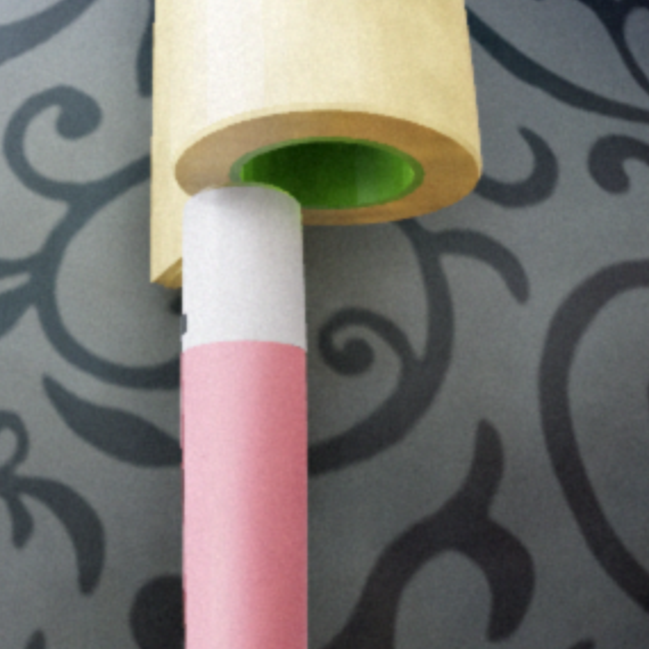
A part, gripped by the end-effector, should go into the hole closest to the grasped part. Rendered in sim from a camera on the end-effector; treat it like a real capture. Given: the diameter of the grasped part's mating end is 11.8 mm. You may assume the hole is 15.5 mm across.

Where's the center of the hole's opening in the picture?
x=326, y=177
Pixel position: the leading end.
x=241, y=200
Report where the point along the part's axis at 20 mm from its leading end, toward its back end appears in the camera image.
x=244, y=394
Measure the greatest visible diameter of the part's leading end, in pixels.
117
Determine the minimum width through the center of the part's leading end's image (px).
44
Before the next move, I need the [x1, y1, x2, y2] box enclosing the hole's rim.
[240, 141, 413, 206]
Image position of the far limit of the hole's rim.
x=323, y=206
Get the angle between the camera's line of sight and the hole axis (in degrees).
66
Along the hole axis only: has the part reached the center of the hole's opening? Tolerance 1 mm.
Yes
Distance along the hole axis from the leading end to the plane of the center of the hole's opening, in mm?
0.3 mm
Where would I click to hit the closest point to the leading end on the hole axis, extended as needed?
x=326, y=179
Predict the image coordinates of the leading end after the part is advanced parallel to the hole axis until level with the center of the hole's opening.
x=241, y=197
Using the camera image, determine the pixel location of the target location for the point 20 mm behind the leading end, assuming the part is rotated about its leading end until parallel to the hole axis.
x=243, y=395
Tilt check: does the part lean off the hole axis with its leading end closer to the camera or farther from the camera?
Farther
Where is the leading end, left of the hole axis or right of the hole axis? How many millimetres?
7.9 mm left
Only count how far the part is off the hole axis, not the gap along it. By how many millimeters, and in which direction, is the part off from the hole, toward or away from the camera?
5.2 mm away from the camera
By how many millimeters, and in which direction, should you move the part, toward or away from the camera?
5.2 mm toward the camera
